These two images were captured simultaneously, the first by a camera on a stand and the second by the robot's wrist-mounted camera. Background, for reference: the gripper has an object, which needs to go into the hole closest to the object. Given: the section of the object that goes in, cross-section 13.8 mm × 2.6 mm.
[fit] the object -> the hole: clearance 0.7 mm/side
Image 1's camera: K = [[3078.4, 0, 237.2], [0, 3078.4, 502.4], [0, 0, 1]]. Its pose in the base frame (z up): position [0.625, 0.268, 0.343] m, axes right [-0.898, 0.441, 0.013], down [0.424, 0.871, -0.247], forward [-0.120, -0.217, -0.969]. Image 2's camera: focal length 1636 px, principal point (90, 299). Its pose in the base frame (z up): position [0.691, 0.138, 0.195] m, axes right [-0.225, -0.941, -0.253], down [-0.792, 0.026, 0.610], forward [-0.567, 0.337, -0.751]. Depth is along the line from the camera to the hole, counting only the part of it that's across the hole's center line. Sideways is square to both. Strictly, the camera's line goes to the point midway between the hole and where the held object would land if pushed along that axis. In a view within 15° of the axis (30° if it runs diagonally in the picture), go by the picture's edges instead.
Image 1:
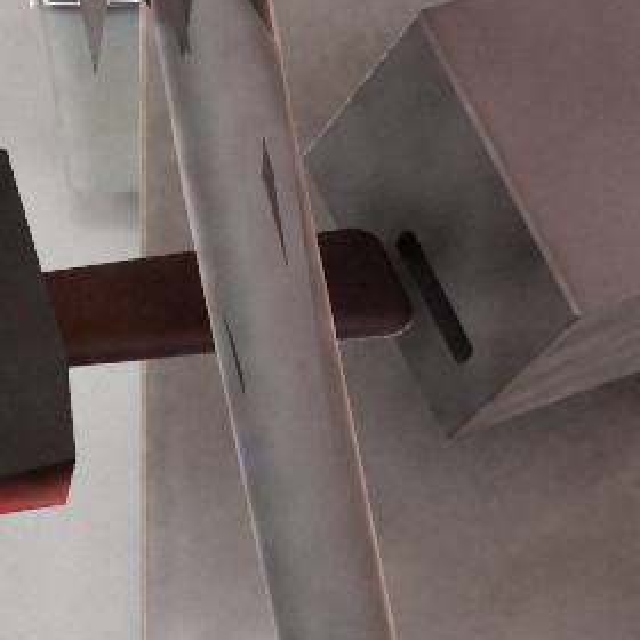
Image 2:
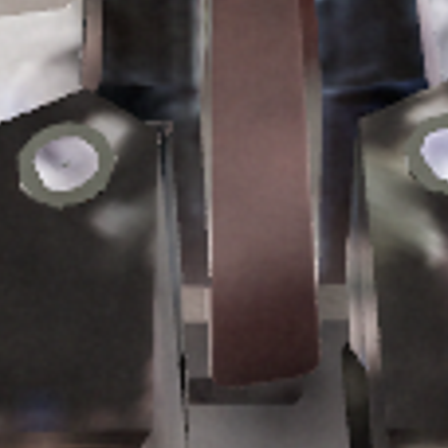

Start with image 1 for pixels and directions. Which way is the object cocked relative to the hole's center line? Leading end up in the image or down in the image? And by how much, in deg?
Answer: down, 10°

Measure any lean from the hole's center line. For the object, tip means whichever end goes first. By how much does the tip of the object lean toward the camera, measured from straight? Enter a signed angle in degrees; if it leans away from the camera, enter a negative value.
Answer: 6°

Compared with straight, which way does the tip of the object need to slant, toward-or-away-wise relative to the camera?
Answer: Away from the camera

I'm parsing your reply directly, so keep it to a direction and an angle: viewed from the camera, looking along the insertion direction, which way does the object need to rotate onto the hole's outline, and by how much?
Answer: clockwise 16°

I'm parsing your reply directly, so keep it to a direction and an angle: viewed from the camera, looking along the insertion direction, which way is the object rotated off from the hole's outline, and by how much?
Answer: counterclockwise 16°

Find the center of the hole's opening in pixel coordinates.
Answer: (434, 296)

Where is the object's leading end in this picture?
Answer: (396, 278)

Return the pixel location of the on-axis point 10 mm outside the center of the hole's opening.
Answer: (356, 322)

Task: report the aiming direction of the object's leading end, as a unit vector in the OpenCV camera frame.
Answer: [0.91, -0.14, 0.39]

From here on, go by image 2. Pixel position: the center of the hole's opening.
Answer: (243, 390)

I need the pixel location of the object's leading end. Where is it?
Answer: (265, 376)

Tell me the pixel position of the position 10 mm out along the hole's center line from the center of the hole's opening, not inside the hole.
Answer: (224, 353)

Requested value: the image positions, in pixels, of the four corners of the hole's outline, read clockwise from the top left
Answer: (188, 376), (303, 376), (300, 404), (184, 403)

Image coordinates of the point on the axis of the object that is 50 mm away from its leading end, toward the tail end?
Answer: (255, 130)

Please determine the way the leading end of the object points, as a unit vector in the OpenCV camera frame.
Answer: [0.11, 0.53, 0.84]

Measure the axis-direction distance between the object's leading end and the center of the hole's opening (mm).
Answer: 2.6 mm

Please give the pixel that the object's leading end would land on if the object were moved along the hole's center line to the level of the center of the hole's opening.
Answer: (269, 385)

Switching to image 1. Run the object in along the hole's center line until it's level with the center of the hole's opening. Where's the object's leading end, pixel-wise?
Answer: (416, 271)
